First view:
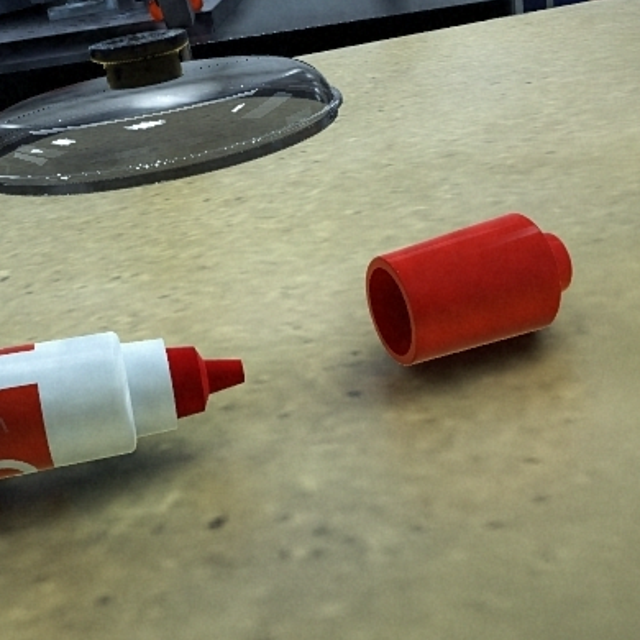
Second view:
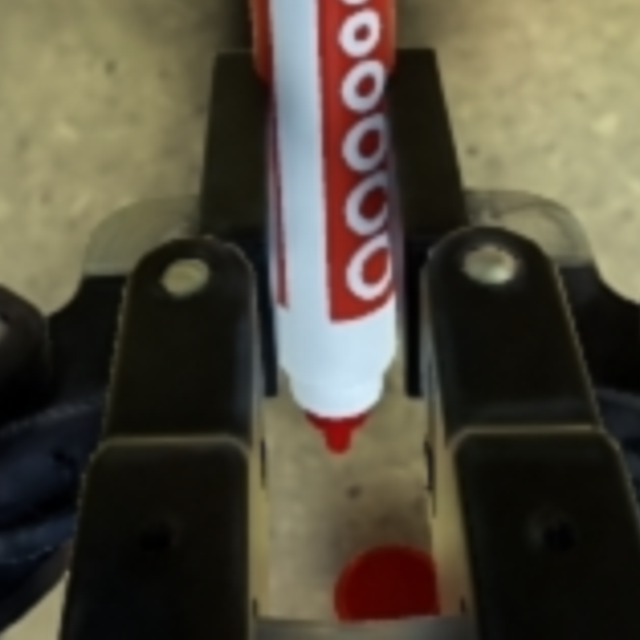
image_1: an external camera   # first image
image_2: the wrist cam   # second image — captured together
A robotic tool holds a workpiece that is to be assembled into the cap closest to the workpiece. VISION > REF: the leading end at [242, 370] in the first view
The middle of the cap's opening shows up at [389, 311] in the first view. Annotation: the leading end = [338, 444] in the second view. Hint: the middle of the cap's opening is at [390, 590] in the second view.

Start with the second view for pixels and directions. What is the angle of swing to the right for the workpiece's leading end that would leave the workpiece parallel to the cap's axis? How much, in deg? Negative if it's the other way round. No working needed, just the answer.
8
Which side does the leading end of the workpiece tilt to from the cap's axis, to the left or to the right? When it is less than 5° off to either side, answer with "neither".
Left
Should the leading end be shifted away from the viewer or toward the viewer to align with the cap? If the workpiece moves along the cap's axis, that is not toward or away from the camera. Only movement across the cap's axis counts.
Toward
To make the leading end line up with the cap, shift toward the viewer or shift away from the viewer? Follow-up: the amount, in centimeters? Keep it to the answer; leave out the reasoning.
0.09 cm toward
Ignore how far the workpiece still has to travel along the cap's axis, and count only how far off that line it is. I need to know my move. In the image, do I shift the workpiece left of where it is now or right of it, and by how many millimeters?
Right of it, 3.0 mm
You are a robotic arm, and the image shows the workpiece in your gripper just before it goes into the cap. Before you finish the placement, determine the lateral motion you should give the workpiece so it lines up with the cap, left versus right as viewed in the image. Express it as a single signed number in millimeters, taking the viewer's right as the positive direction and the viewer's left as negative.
+3.0 mm
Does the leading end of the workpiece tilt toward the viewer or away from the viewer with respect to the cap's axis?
Away
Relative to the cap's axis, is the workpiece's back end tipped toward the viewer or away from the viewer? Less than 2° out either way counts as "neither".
Toward
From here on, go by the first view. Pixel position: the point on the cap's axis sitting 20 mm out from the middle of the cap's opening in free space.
[261, 350]
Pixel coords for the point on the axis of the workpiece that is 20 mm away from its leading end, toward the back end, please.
[94, 396]
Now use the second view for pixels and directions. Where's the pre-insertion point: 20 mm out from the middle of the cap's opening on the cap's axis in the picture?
[366, 469]
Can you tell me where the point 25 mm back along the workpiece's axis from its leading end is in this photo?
[332, 289]
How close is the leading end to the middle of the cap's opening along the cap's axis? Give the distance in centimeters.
2.41 cm
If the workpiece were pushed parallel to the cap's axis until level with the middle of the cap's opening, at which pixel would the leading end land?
[368, 590]
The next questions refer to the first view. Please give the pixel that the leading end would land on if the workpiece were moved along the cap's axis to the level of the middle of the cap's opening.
[400, 322]
